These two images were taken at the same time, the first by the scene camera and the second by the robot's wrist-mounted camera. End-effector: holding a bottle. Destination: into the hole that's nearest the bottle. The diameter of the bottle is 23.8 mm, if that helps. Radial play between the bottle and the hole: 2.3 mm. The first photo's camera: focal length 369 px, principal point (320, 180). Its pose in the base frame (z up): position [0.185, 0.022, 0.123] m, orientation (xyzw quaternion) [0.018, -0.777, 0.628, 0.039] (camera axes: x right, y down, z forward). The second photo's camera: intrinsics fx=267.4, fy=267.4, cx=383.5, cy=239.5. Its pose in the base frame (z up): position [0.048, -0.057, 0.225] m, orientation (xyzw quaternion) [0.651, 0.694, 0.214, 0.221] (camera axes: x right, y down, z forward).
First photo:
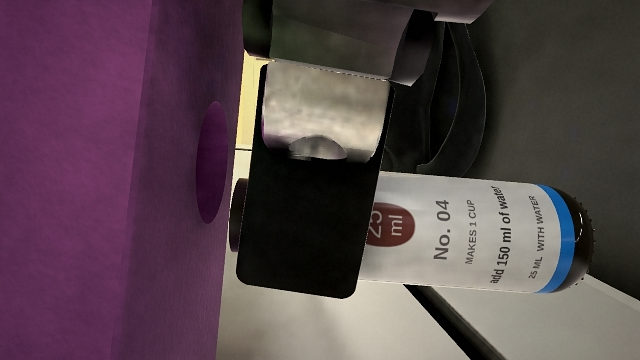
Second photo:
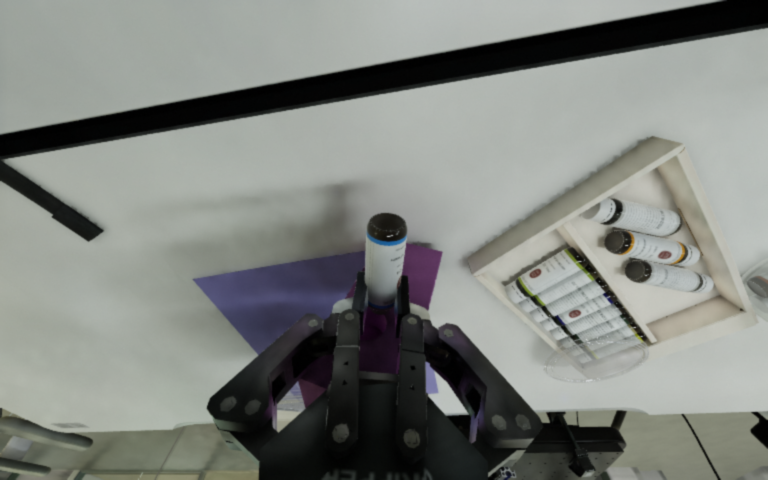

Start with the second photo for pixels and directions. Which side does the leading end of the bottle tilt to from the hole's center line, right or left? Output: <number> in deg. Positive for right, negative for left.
-1
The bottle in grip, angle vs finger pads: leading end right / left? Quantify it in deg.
Right, 1°
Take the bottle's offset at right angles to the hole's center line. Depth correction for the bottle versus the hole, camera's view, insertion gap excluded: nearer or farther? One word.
nearer
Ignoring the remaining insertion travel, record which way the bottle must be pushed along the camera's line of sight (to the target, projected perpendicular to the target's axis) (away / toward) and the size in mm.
Toward, 9.0 mm
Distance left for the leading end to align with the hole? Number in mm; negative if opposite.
9.4
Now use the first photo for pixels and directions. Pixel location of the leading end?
(237, 214)
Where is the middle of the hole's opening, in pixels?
(214, 163)
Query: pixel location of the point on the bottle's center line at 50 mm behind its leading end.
(464, 232)
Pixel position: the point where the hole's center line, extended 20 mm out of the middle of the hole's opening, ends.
(299, 169)
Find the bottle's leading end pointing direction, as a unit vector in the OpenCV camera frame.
[-1.00, -0.08, -0.03]
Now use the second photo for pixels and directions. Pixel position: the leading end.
(380, 305)
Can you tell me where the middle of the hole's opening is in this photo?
(366, 322)
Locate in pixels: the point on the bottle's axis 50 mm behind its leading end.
(385, 251)
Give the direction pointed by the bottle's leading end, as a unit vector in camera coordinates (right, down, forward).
[-0.07, 0.81, 0.58]
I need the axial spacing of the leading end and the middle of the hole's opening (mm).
7.5 mm
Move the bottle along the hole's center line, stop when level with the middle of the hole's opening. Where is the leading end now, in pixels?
(380, 312)
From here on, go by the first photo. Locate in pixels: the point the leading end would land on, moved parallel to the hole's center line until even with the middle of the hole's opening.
(202, 212)
